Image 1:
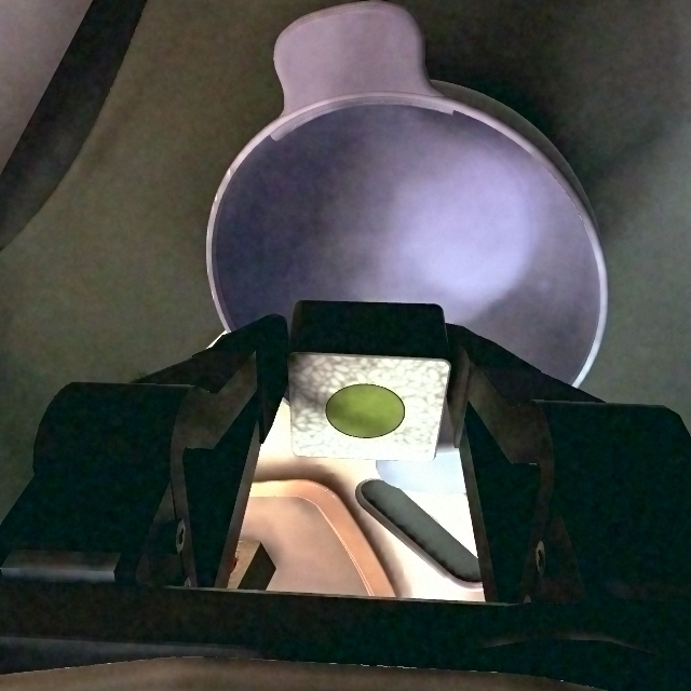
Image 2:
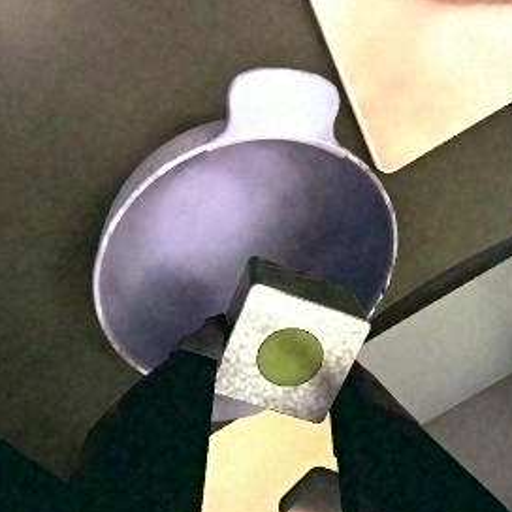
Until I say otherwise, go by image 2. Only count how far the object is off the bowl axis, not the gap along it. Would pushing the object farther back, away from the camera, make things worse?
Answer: No
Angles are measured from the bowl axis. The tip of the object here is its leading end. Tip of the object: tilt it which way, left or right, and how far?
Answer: 7° to the left
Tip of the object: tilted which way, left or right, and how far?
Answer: 7° to the right
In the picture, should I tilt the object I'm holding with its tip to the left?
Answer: Yes
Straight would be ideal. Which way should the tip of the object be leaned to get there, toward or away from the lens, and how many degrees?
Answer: Toward the lens, 15°
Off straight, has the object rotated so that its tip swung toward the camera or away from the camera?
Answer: Away from the camera
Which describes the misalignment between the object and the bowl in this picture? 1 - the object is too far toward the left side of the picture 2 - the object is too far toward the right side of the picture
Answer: 2
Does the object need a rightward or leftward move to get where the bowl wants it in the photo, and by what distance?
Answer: Leftward, 2 mm
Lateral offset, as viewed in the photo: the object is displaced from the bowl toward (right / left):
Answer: Right
